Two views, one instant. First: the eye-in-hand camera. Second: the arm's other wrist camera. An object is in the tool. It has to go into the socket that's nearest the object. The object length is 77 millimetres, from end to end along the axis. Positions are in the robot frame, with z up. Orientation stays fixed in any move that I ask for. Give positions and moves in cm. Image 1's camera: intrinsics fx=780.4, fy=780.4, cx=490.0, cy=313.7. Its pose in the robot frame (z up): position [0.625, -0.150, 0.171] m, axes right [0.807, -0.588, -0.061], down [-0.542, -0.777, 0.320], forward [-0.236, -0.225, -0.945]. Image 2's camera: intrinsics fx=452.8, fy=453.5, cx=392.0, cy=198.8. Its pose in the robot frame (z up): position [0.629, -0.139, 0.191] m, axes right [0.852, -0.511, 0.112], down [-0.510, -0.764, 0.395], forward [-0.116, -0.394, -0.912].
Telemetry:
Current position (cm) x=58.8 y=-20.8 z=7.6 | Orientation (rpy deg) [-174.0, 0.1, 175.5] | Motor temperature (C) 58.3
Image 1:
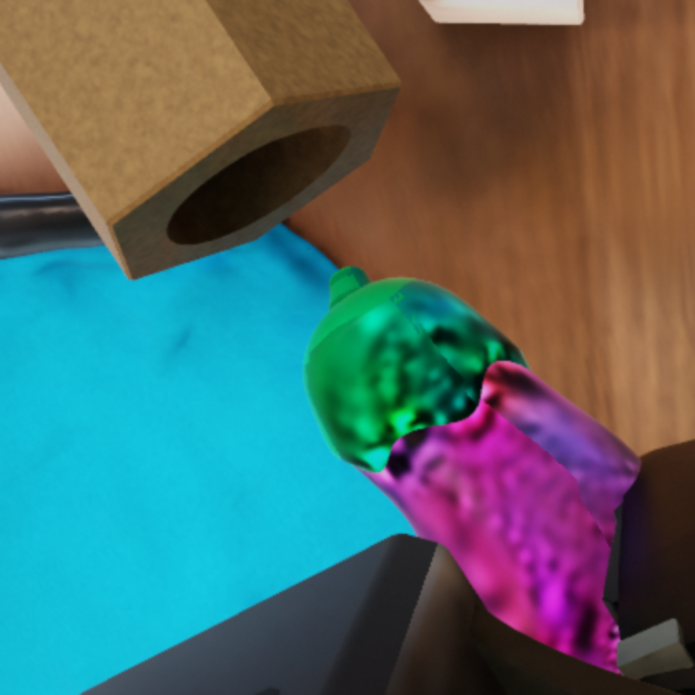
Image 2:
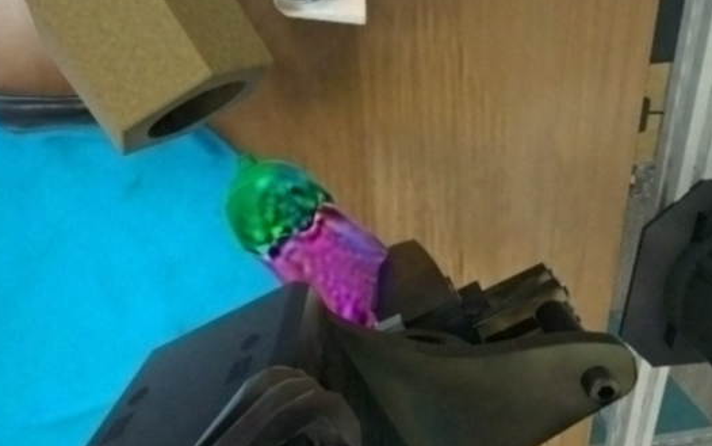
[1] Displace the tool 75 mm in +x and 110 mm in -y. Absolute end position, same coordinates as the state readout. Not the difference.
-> x=66.3 y=-31.8 z=7.6
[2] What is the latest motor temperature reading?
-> 58.3 C
